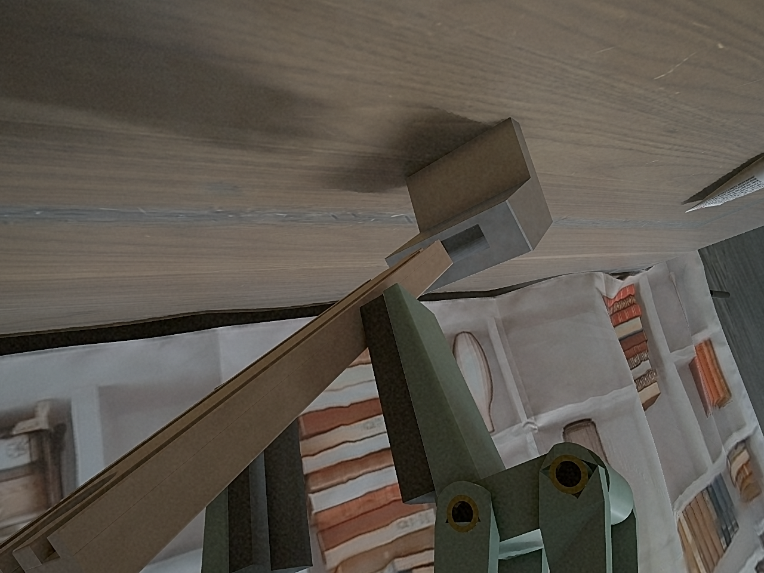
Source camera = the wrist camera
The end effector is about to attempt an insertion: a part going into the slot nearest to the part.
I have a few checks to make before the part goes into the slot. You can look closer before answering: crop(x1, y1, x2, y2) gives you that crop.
crop(190, 120, 630, 560)
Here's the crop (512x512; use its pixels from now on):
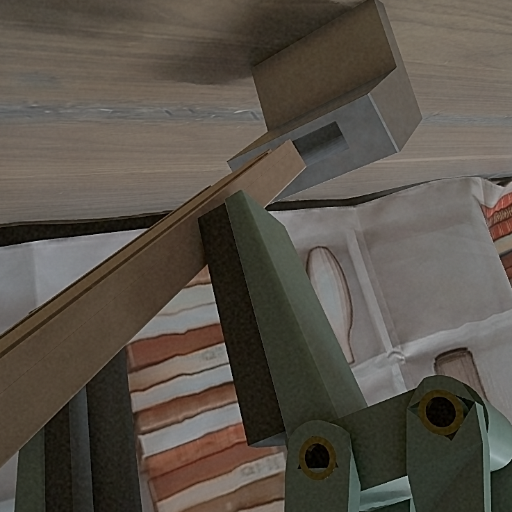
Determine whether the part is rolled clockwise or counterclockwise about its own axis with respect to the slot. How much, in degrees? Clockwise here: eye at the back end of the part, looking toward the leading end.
Counterclockwise, 4°
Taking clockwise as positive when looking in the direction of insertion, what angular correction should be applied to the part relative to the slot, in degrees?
4°
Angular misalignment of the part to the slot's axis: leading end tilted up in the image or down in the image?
Down
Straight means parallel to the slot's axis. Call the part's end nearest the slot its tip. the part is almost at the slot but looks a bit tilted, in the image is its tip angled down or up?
its tip is angled down.
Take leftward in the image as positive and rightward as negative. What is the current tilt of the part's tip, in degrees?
4°
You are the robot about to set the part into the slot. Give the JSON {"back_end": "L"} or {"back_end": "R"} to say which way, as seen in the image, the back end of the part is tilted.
{"back_end": "R"}
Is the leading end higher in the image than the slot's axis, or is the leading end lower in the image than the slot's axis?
Higher
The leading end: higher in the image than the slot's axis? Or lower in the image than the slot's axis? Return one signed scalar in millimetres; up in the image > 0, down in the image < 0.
+1.9
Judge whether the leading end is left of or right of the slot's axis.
Left
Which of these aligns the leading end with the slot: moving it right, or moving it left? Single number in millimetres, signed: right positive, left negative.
+4.3
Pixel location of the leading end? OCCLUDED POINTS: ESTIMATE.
(269, 164)
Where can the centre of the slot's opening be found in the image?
(299, 154)
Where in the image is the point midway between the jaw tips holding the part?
(155, 270)
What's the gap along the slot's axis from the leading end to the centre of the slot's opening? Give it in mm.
20.0 mm
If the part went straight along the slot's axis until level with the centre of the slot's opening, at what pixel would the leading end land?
(289, 147)
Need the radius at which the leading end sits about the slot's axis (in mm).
4.8 mm
